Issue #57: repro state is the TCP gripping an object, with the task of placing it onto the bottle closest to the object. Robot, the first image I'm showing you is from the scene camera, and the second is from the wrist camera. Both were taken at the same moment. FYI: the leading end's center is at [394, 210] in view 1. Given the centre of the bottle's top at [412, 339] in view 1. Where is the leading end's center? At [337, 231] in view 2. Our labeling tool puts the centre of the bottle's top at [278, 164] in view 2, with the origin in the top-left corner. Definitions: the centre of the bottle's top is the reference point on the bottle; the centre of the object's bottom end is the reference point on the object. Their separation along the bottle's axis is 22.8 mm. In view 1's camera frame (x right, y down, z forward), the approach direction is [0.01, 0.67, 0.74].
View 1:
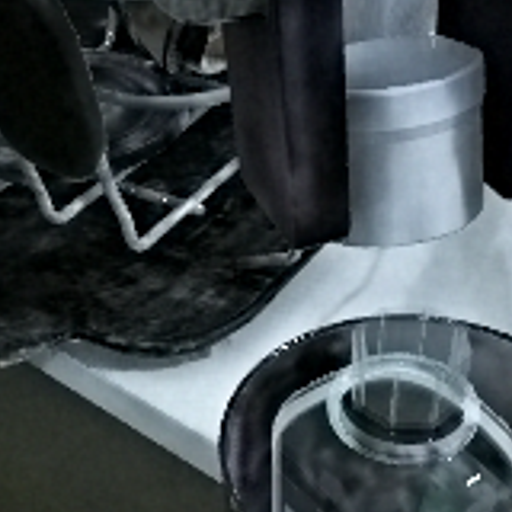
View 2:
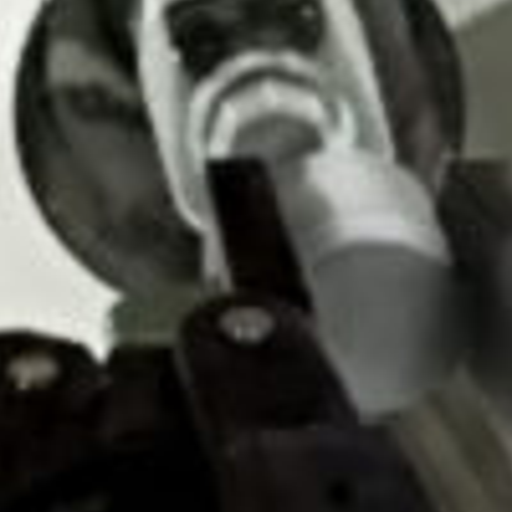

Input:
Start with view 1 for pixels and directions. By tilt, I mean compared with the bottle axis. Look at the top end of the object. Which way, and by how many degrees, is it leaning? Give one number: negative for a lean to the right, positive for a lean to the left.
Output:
+9°

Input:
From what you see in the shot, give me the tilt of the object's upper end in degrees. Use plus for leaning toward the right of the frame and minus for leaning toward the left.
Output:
-9°

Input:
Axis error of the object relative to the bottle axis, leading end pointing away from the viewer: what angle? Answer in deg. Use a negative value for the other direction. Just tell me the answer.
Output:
-8

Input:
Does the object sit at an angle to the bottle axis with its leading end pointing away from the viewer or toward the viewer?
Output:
Toward

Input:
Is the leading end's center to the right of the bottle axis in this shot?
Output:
No

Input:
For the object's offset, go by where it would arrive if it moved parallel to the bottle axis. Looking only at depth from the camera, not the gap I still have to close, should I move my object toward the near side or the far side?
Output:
Toward the far side.

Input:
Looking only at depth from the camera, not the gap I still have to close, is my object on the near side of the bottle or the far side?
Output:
It's on the near side.
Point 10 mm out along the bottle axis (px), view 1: [419, 284]
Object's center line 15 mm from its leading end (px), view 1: [386, 93]
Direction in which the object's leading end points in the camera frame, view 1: [0.15, 0.78, 0.60]
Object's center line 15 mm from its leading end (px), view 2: [363, 309]
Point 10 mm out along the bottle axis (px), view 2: [285, 190]
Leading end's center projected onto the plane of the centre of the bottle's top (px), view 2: [316, 166]
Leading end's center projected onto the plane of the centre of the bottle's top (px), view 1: [379, 345]

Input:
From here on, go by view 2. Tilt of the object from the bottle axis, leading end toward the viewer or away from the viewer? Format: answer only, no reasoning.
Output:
Toward

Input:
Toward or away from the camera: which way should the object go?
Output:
Toward the camera

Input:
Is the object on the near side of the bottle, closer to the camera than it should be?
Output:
No
